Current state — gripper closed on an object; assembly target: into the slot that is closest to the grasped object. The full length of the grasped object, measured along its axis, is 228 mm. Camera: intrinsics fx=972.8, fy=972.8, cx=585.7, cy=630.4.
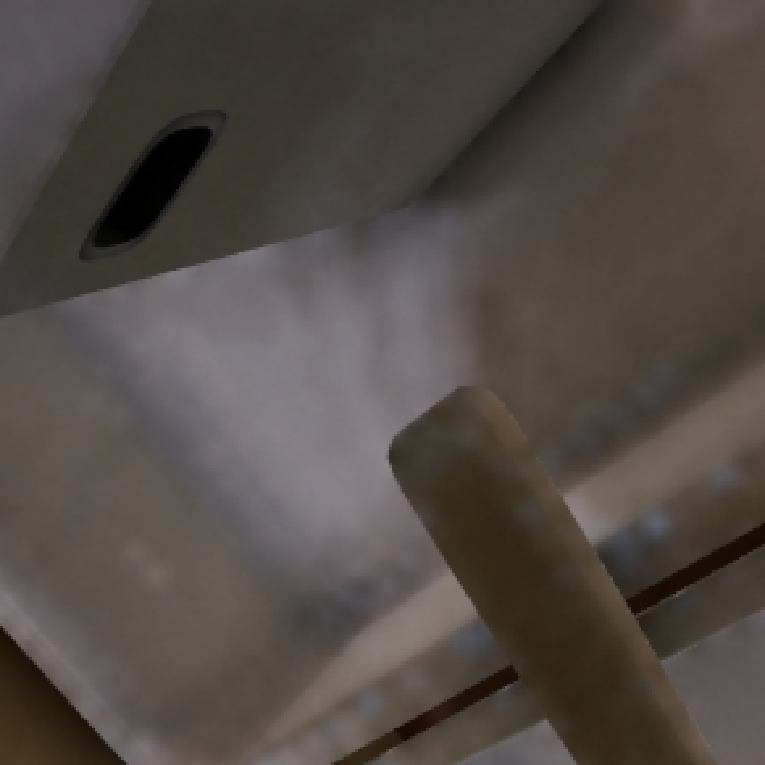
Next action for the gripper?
Swing the object's tail end 5.2° to the right, pivoting on its leading end. Move the object 8 mm to the left and 4 mm away from the viewer. Then push it straight in.
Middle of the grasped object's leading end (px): (428, 410)
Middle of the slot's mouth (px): (151, 190)
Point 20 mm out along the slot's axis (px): (288, 368)
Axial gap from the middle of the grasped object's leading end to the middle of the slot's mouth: 31 mm
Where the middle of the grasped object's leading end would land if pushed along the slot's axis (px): (215, 123)
